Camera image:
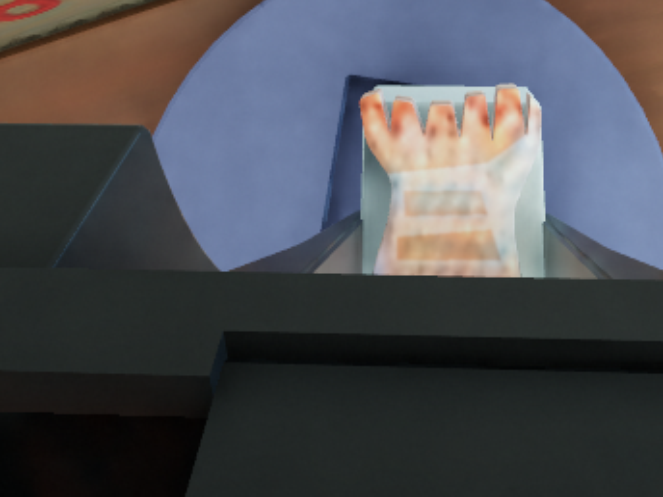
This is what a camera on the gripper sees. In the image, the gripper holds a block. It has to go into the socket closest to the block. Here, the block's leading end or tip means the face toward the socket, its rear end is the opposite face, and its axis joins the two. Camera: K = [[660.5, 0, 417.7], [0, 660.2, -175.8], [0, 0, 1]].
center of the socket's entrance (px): (402, 240)
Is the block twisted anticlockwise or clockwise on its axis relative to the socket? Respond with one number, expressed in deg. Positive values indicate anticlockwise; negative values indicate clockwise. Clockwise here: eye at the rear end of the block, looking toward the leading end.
8
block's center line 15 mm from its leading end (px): (452, 272)
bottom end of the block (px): (452, 243)
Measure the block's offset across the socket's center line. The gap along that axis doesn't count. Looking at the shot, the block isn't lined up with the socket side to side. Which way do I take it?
Left
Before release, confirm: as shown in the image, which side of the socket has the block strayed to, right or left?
Right
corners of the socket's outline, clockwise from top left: (346, 73), (499, 97), (467, 433), (292, 402)
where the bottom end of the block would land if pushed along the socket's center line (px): (450, 229)
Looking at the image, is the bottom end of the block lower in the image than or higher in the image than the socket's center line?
higher
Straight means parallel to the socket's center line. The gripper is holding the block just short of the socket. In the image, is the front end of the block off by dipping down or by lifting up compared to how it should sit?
up
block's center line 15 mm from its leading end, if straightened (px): (454, 265)
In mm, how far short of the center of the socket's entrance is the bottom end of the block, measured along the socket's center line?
Hard to tell from nearly end-on: about 1 to 21 mm. A look from the side would settle it.
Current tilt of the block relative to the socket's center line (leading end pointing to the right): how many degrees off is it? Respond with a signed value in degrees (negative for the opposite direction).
2
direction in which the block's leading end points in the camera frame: [0.04, 0.23, 0.97]
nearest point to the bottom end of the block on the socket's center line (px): (400, 256)
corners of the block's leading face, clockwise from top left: (373, 84), (528, 86), (539, 422), (368, 417)
